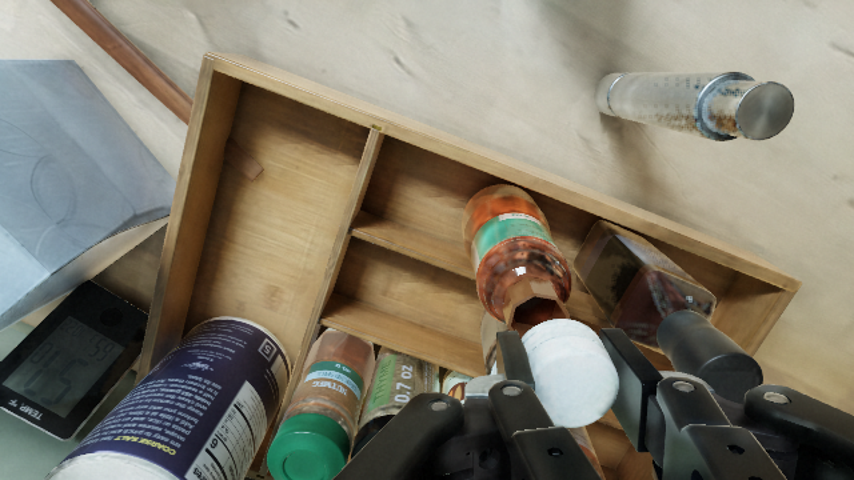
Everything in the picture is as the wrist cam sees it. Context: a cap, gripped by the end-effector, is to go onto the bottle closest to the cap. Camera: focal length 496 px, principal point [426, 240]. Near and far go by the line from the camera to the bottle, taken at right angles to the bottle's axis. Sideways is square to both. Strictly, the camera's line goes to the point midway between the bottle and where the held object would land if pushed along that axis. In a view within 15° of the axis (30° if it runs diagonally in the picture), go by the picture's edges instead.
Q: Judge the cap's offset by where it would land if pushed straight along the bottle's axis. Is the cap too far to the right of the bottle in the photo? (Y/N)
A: Y
